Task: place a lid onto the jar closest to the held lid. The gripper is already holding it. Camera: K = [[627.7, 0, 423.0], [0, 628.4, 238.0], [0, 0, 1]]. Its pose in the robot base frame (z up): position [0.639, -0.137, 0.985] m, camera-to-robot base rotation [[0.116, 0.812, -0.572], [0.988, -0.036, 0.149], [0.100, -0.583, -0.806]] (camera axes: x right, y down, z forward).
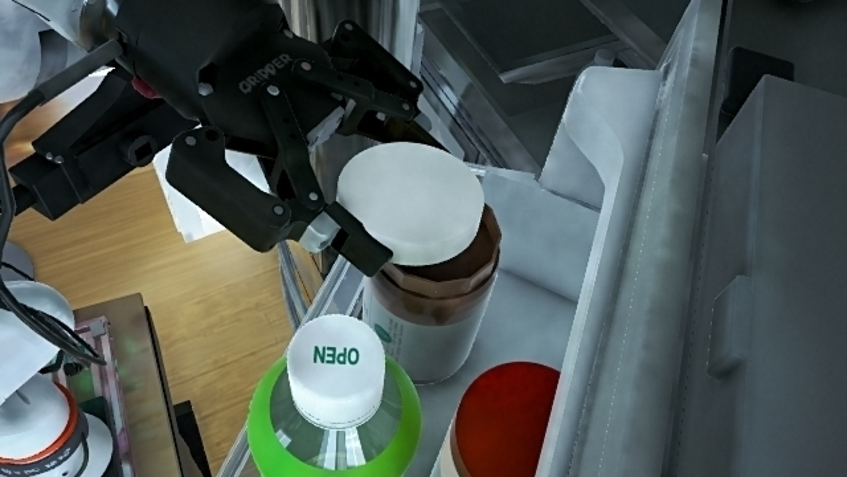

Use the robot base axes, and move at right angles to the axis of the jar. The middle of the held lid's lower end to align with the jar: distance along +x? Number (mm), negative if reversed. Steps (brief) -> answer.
Move right ≈ 16.8 mm, along [0.24, 0.97, 0.00]
Move farther from the camera ≈ -3.9 mm, along [-0.97, 0.24, 0.00]
x: 16.8 × 0.24 + -3.9 × -0.97 = 7.8 mm
Answer: 7.8
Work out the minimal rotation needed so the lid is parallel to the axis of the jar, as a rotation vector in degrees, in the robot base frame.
[2, 6, 0]
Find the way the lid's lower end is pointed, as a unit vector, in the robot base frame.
[0.11, -0.04, -0.99]
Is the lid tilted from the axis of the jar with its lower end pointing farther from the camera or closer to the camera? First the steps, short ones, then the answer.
If it were straight, the lid would be seen about 39° from end-on
It's seen about 45° from end-on
Its upper end leans 45 - 39 = 6° farther from the camera, so its lower end points closer to the camera
Answer: closer
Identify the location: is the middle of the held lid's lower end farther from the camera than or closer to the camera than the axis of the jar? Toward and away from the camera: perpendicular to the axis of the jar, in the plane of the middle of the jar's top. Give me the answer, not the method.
farther
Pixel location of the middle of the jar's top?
[438, 229]
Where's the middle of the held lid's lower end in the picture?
[408, 210]
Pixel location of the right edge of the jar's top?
[501, 240]
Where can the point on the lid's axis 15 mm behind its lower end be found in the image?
[411, 189]
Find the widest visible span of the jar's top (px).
128 px
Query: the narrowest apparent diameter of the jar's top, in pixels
101 px
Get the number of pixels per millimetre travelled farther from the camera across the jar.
1.5
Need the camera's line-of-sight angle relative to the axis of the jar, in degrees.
37°
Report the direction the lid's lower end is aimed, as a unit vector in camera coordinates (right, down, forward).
[-0.13, 0.67, 0.73]
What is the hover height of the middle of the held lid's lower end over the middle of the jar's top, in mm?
6.7 mm
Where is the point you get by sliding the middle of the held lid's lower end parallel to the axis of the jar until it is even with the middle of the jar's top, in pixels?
[407, 218]
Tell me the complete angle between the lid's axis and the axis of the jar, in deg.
7°
